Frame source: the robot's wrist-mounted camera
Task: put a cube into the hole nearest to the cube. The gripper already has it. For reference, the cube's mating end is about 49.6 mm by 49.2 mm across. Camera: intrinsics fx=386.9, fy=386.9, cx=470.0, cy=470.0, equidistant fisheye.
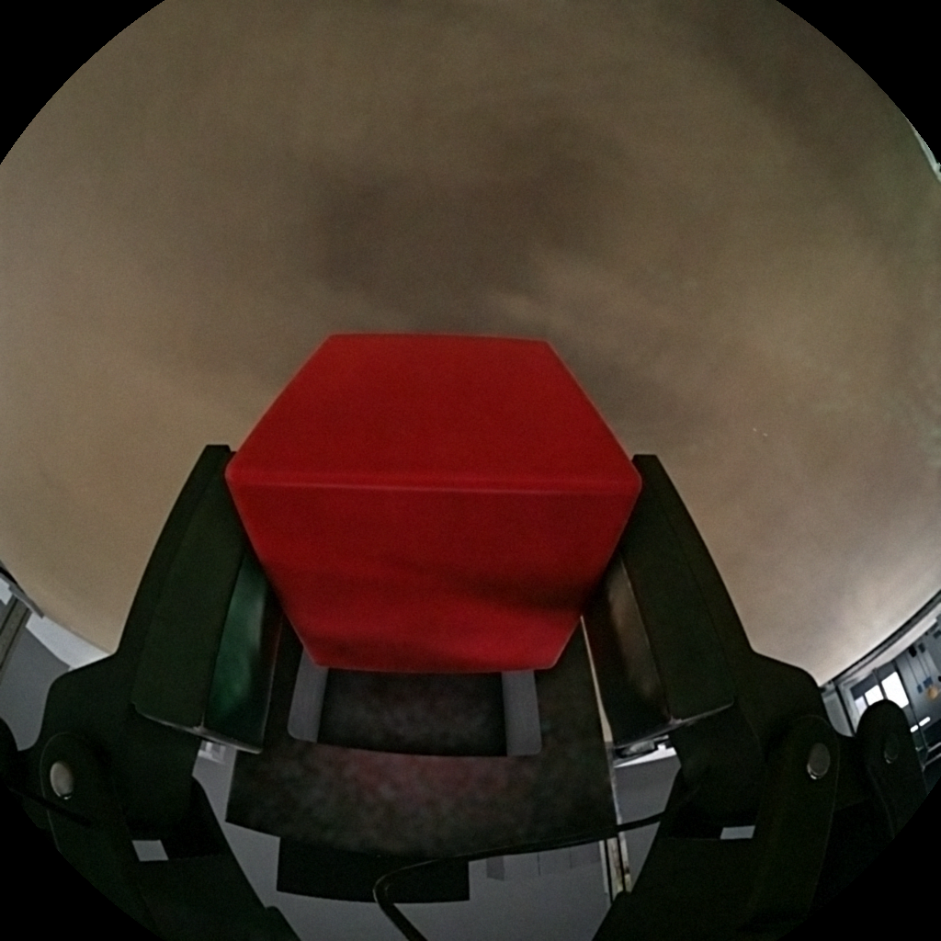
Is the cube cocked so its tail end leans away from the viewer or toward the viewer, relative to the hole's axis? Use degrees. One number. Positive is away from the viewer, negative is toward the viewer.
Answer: 2

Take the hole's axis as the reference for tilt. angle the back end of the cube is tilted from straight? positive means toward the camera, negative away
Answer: -2°

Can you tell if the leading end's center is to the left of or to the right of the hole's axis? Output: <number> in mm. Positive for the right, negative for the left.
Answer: 1.3

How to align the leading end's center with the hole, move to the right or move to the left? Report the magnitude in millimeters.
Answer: 1.3 mm left

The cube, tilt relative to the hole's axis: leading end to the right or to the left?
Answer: Right

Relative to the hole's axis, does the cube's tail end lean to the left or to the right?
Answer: Left

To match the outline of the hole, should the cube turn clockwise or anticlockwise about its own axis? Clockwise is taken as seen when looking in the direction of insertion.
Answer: Clockwise

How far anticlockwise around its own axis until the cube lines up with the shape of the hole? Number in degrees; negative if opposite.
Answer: -2

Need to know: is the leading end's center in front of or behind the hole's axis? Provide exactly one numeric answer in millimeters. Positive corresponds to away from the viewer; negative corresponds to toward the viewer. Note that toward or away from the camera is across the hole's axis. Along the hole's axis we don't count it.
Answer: 14.5

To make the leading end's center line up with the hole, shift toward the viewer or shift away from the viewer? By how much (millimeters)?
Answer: 14.5 mm toward

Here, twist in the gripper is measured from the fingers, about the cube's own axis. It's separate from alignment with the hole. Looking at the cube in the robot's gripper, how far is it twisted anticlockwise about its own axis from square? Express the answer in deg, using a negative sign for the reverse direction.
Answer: -1

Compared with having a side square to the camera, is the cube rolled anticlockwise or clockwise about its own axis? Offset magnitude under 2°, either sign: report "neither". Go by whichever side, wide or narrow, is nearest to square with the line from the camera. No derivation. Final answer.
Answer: neither
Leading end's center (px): [433, 579]
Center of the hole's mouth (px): [419, 642]
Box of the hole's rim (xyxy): [285, 543, 542, 753]
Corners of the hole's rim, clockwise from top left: [330, 543], [520, 561], [542, 753], [285, 736]
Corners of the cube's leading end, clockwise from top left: [348, 507], [520, 510], [554, 670], [312, 669]
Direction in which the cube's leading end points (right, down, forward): [-0.07, 0.80, 0.60]
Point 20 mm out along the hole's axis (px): [424, 596]
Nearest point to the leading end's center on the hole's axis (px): [420, 633]
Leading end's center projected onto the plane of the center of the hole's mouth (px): [432, 590]
